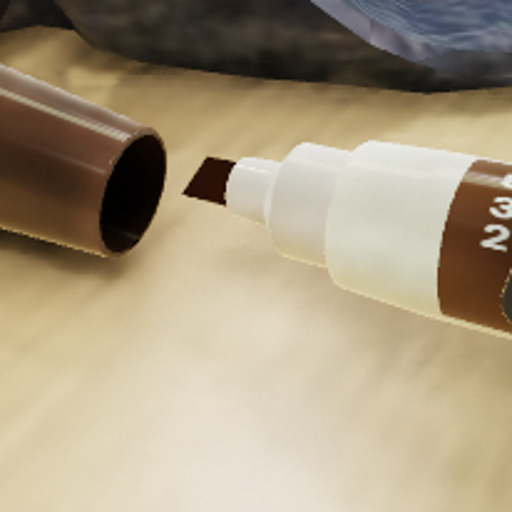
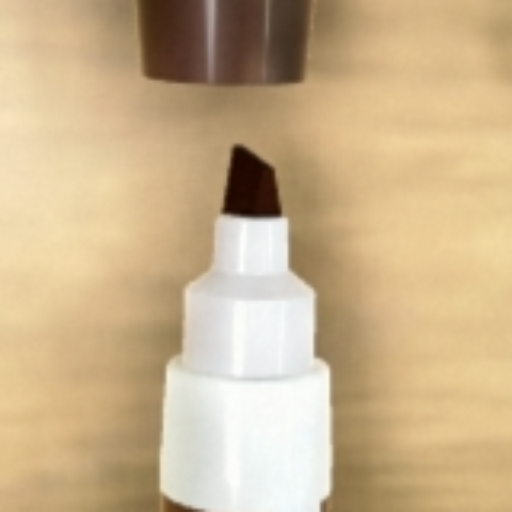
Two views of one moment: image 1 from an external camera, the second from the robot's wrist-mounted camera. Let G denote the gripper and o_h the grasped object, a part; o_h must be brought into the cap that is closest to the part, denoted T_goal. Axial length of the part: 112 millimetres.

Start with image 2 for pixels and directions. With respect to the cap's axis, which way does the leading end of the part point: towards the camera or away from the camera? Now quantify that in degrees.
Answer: 6° away
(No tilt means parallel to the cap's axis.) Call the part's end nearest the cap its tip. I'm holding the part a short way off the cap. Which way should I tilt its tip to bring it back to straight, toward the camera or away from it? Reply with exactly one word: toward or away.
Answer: toward
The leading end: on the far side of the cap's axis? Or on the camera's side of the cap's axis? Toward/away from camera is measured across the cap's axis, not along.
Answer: camera's side
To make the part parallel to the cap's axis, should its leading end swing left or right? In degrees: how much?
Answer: 0°
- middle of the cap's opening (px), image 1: [133, 193]
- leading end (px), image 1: [187, 178]
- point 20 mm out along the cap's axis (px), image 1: [290, 248]
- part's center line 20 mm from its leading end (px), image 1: [350, 217]
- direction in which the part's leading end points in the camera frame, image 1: [-0.85, -0.15, 0.51]
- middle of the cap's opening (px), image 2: [224, 79]
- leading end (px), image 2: [250, 145]
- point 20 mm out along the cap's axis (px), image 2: [222, 288]
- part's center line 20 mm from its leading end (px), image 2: [245, 356]
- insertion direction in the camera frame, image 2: [0.03, -0.94, -0.35]
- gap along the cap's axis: 6 mm
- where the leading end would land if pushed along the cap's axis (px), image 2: [251, 82]
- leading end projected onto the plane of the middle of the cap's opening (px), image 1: [145, 164]
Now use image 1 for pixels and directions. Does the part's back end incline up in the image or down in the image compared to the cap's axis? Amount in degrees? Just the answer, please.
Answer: 5° up
